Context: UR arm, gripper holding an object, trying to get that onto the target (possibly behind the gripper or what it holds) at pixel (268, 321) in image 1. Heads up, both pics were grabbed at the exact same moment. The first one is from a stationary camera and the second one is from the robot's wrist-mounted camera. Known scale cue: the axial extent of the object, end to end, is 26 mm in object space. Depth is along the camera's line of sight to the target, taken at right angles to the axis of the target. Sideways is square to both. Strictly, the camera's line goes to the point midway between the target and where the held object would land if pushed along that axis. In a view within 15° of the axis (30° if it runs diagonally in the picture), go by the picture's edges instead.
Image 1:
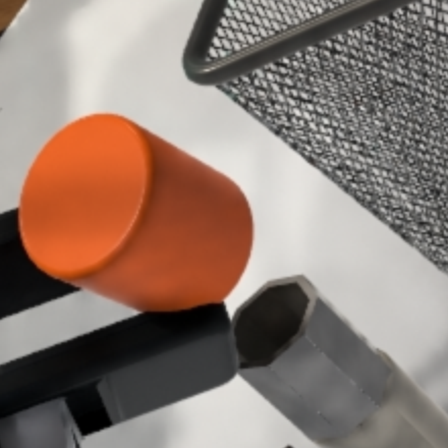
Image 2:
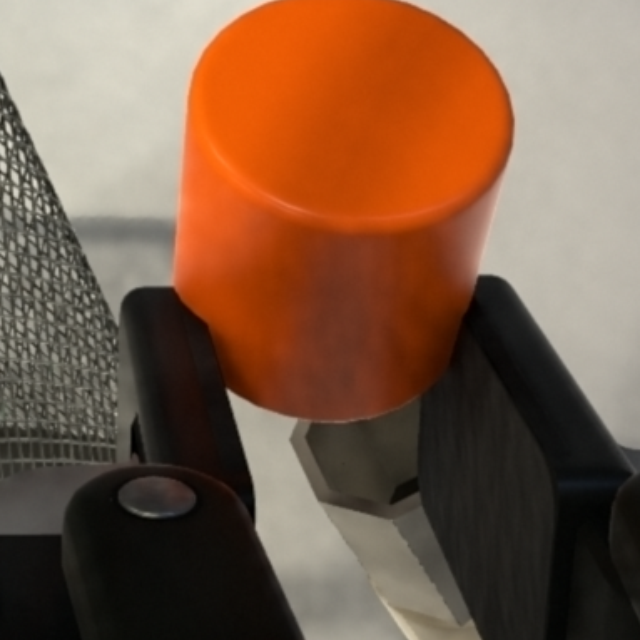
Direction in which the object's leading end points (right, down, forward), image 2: [0.03, 0.67, 0.74]
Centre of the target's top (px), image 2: x=390, y=424
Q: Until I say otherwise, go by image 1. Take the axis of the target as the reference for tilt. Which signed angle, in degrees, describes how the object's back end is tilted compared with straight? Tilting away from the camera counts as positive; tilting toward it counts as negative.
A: -23°
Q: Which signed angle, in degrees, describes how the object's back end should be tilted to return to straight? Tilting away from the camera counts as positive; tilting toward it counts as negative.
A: +23°
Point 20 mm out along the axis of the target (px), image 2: x=316, y=305
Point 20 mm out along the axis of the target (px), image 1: x=190, y=246
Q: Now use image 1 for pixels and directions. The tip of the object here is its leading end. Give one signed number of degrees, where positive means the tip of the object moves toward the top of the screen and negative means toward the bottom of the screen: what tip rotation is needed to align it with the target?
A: -11
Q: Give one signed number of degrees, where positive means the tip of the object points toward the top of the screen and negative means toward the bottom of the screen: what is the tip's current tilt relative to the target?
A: 11
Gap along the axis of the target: 20.1 mm
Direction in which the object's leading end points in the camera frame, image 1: [0.60, 0.28, 0.75]
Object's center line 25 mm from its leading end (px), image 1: x=87, y=196
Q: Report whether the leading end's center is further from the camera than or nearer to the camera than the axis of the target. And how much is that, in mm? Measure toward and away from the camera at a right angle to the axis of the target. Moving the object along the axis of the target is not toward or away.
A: Further, 0.1 mm
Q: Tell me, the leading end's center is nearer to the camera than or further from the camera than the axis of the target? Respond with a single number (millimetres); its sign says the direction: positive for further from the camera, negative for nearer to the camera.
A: 0.1
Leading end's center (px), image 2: x=315, y=305
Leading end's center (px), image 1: x=189, y=246
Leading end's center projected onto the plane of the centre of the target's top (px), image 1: x=267, y=321
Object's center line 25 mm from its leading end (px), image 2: x=349, y=111
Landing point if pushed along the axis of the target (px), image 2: x=390, y=425
